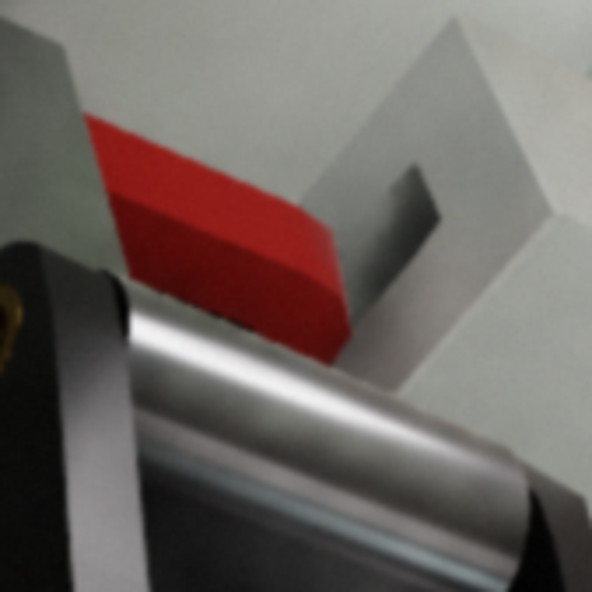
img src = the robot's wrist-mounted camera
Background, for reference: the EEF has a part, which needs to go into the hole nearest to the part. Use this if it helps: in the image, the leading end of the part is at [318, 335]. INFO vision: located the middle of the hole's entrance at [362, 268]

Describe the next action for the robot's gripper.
Roll the part 12° counterclockwise, as seen from its tail end. Move the part 7 mm up in the image. Then guide it straight in.
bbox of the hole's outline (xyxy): [285, 157, 443, 380]
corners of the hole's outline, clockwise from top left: [414, 157], [443, 223], [309, 380], [285, 310]
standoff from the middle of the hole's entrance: 1 mm
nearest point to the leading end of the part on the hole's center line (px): [350, 263]
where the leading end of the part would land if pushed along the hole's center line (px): [330, 340]
